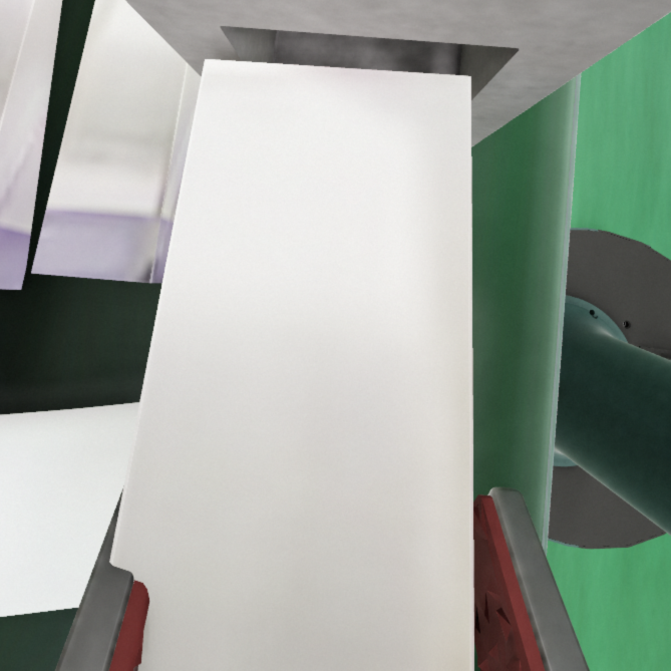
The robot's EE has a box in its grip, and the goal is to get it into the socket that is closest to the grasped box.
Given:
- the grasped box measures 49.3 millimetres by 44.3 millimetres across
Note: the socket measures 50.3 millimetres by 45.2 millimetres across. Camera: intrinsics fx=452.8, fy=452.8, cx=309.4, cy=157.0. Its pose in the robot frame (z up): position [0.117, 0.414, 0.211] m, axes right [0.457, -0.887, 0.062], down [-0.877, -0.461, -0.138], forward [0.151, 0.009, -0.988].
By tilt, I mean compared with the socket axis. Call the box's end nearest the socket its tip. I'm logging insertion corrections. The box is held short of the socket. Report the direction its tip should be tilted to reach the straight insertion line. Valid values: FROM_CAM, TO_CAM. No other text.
TO_CAM

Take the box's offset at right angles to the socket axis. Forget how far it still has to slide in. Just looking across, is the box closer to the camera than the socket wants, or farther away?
farther away

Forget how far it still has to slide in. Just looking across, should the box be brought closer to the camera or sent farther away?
closer

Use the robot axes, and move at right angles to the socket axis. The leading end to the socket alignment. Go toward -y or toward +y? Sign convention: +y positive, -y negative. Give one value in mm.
-4.0

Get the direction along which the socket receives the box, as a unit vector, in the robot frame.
[0.94, 0.35, 0.00]

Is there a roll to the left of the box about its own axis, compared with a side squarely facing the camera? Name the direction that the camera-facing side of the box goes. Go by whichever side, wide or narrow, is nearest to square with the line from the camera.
yes

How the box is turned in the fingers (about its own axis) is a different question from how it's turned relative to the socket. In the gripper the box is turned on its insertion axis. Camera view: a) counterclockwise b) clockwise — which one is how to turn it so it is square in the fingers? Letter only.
b

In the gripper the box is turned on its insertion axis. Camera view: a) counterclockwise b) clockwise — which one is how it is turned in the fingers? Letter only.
a

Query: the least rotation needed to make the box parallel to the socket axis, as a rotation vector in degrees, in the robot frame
[3, -8, 0]

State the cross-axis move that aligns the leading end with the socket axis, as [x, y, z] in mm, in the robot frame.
[1.5, -4.0, 7.2]

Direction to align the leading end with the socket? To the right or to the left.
right

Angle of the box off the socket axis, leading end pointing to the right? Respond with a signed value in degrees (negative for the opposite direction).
-1

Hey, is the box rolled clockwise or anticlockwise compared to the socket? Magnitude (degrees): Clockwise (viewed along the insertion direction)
clockwise, 1 degree

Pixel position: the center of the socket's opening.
(361, 80)

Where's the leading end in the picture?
(334, 114)

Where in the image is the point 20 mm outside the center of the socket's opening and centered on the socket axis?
(351, 171)

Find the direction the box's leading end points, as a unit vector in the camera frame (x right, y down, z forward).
[0.10, -0.95, 0.29]

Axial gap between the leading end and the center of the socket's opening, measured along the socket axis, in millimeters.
6.5 mm

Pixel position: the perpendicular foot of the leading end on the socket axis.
(358, 109)

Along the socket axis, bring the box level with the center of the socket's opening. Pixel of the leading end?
(337, 87)
